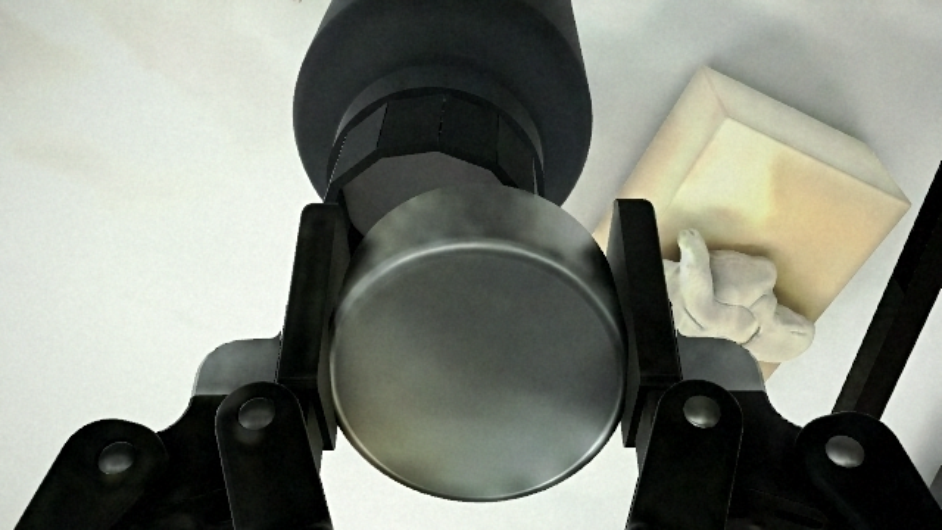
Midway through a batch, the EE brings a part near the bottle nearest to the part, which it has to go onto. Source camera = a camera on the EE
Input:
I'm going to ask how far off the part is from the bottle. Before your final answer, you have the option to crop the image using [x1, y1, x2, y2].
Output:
[250, 0, 780, 530]
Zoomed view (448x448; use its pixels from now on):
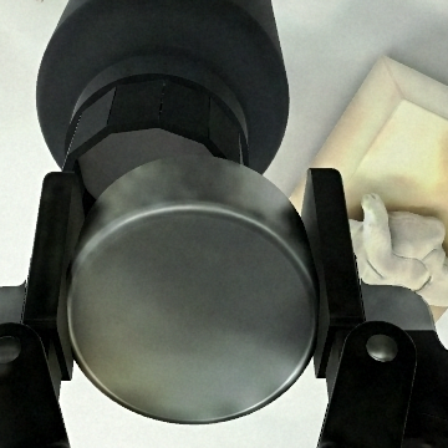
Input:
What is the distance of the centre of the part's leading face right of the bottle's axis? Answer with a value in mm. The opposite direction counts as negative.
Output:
10.3
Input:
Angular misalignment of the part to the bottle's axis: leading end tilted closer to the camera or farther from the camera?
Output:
farther
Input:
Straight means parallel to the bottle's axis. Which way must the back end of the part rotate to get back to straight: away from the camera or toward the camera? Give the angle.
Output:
Away from the camera, 8°
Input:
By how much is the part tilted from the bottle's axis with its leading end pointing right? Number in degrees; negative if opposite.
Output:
1
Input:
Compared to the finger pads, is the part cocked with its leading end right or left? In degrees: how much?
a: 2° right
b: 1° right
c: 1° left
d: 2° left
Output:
a
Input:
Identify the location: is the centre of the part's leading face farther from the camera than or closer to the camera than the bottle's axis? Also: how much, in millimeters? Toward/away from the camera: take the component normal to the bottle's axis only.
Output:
farther, 4.1 mm
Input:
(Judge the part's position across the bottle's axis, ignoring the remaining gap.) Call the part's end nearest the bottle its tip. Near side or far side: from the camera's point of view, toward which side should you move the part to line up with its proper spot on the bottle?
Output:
Near side
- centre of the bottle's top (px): (150, 207)
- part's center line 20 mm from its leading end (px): (190, 312)
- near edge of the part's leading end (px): (202, 154)
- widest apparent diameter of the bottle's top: 192 px
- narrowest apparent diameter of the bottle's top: 161 px
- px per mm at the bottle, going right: 4.4
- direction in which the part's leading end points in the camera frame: [0.04, -0.41, 0.91]
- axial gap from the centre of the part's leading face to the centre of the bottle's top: 15.4 mm
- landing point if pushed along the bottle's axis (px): (194, 225)
